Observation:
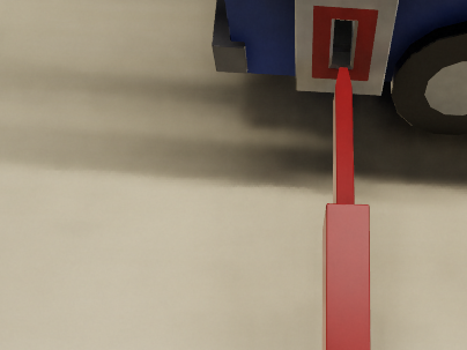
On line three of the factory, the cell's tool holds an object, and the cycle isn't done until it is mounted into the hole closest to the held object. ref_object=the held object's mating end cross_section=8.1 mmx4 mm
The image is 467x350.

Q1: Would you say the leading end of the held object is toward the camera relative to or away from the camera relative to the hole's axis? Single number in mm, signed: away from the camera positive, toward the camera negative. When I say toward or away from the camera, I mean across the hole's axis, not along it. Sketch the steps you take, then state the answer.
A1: Leading end at (342, 73), hole at (342, 45)
Gap along the axis ≈ 3.1 mm
Pushed straight in, it lands at (342, 63)
Its miss has a component of 17.7 px away from the camera
Scale that way ≈ 3.25 px/mm
Offset = 17.7 / 3.25 = 5.4 mm
So: +5.4

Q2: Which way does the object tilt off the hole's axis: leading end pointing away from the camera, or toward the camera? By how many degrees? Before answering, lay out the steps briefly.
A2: If it were straight, the object would be seen about 48° from end-on
It's seen about 59° from end-on
Its tail end leans 59 - 48 = 11° away from the camera, so its leading end points toward the camera
So: toward, 11°

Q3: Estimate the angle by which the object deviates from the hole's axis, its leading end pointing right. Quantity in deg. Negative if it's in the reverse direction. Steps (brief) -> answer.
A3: Leading end at (342, 73)
50 mm back along its center line: (342, 279)
If it were straight, that would be at (338, 265)
The difference has a component of 4.6 px right
At about 4.57 px/mm, that's 4.6 / 4.57 = 1.0 mm
Its tail end leans asin(1.0 / 50) = 1° that way, so its leading end points left
So: -1

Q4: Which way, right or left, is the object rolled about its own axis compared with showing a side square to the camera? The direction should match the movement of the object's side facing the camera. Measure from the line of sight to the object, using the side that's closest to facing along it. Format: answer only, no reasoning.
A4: right

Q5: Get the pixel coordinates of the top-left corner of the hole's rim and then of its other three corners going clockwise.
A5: (333, 21), (356, 22), (350, 67), (330, 66)

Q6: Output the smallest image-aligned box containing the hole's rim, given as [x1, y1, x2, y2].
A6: [330, 21, 356, 67]

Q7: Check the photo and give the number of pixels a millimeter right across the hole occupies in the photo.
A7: 4.3
